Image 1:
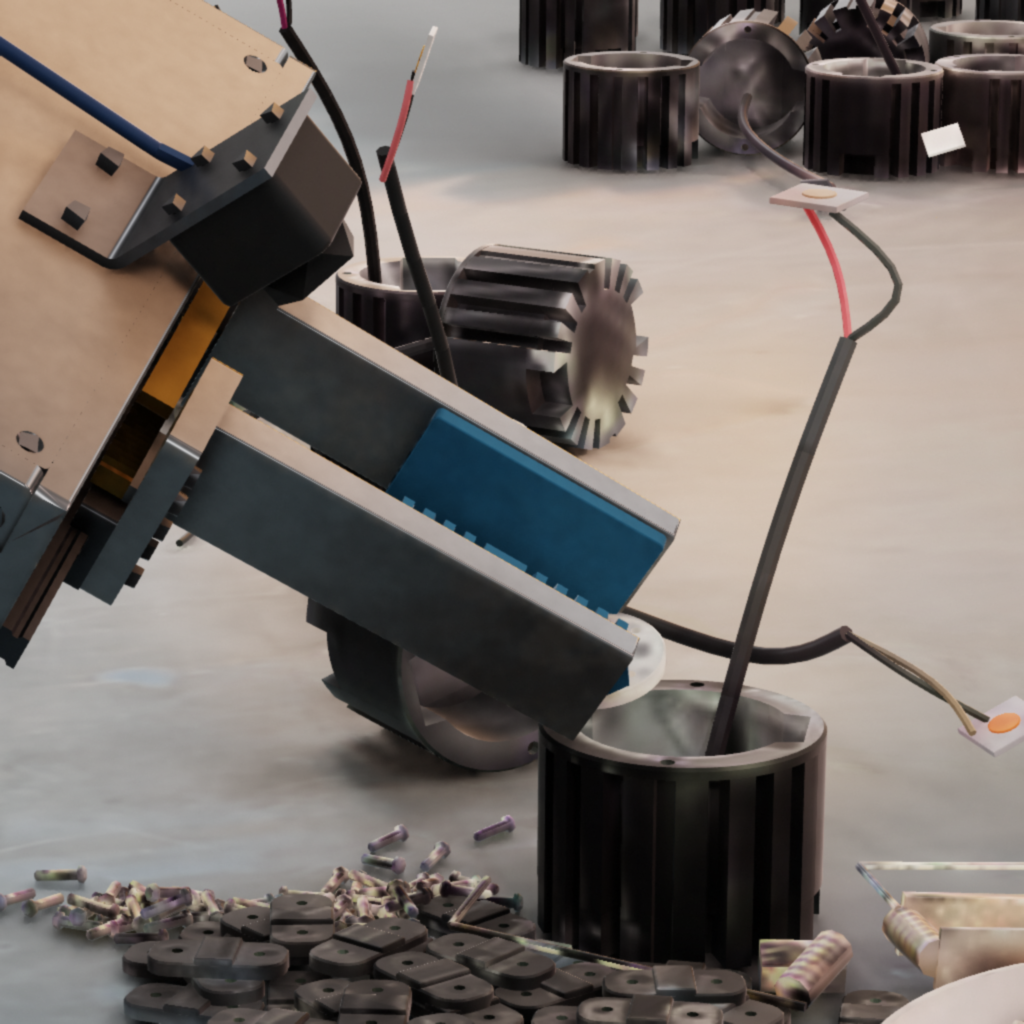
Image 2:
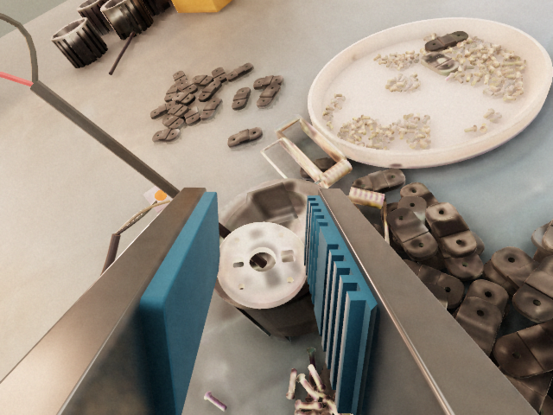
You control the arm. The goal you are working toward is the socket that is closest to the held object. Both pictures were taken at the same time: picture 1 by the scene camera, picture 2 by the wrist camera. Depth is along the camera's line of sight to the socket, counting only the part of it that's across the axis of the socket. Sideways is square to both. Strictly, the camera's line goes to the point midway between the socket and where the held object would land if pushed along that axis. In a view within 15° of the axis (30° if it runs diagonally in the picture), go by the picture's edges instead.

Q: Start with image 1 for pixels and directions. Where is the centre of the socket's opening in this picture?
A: x=682, y=722

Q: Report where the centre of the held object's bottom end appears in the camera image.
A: x=593, y=665

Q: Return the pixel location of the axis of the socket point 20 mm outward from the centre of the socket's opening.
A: x=684, y=613

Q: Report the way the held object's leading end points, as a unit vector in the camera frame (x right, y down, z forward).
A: [0.08, 0.82, 0.56]

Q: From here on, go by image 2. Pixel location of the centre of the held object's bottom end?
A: x=262, y=264

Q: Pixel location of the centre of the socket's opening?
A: x=269, y=234

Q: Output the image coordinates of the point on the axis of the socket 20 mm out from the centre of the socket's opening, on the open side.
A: x=247, y=198

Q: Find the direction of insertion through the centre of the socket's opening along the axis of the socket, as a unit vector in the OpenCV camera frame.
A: [0.31, 0.58, 0.75]

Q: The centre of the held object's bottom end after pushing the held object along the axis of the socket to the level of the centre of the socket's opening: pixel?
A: x=273, y=277

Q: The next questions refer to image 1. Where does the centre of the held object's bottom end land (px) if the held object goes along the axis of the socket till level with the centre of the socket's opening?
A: x=593, y=716

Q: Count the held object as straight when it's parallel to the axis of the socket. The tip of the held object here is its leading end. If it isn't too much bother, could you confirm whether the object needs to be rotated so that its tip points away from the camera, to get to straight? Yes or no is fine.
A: No

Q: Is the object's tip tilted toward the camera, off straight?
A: No.

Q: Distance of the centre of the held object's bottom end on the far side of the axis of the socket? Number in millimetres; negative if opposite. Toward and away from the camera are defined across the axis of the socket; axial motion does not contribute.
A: 2

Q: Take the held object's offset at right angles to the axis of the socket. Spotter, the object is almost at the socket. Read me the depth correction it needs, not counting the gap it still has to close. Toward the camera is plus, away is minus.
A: +2 mm

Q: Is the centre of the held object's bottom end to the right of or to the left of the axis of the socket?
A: left

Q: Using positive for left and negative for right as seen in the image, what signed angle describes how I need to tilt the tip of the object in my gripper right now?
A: 4.3°

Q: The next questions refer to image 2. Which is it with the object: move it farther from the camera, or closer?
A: Move it farther from the camera, 14 mm.

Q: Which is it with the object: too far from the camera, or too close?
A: Too close to the camera, 14 mm.
